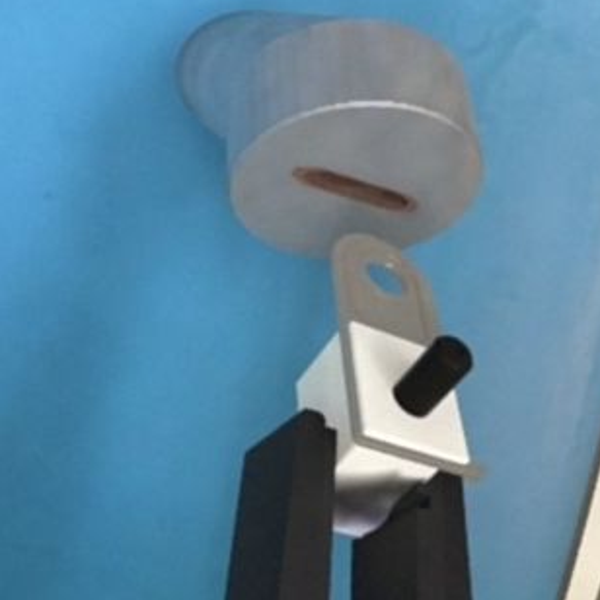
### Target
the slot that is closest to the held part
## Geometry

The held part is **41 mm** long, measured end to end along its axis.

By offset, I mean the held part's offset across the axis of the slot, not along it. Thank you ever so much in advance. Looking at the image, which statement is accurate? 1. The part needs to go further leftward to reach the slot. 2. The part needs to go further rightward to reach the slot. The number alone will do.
1

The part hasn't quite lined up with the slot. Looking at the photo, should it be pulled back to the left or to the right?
It should be pulled back to the left.

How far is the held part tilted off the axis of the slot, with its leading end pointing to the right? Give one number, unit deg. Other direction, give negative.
-1

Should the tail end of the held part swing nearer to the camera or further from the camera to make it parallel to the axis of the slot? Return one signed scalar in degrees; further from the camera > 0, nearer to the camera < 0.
16

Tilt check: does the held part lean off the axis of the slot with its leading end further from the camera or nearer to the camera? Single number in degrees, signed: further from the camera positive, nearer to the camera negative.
16

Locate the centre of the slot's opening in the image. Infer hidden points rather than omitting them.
[357, 189]

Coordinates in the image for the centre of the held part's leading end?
[376, 240]

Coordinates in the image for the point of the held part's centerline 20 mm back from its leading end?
[393, 336]

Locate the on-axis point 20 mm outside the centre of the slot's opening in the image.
[370, 301]

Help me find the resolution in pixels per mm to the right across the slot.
6.5

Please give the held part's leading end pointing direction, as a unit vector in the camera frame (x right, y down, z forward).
[-0.13, -0.64, 0.76]

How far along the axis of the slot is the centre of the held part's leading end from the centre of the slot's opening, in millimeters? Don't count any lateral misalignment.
9.7 mm

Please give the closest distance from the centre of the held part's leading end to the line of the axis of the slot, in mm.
2.0 mm
